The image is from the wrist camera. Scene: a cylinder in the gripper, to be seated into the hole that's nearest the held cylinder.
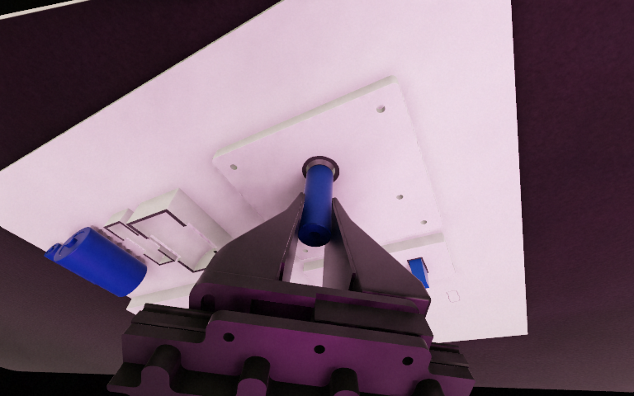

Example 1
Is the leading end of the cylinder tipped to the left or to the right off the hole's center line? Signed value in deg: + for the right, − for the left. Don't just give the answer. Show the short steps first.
Leading end at (319, 175)
30 mm back along its center line: (316, 208)
If it were straight, that would be at (316, 213)
The difference has a component of 0.3 px to the right
At about 1.97 px/mm, that's 0.3 / 1.97 = 0.2 mm
Its rear end leans asin(0.2 / 30) = 0° that way
Final answer: 0
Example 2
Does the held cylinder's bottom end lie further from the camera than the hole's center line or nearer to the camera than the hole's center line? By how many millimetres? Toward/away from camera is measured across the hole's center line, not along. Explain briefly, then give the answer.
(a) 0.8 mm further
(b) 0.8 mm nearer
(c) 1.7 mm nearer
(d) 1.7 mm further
Leading end at (319, 175), hole at (320, 171)
Gap along the axis ≈ 1.7 mm
Pushed straight in, it lands at (320, 173)
Its miss has a component of 2.3 px further from the camera
Scale that way ≈ 1.32 px/mm
Offset = 2.3 / 1.32 = 1.7 mm
Final answer: d
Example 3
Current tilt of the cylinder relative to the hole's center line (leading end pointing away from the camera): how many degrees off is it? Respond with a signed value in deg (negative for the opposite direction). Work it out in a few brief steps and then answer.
If it were straight, the cylinder would be seen about 40° from end-on
It's seen about 34° from end-on
Its rear end leans 40 - 34 = 6° nearer to the camera, so its leading end points further from the camera
Final answer: 6
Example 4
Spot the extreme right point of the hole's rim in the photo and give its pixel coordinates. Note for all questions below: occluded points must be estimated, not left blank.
(335, 172)
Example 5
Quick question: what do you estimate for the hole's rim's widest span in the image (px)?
29
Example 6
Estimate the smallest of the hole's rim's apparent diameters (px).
23
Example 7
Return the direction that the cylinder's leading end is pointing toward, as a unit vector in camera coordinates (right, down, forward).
[0.06, -0.62, 0.78]
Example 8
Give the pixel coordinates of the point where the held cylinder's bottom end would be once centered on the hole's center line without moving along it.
(320, 173)
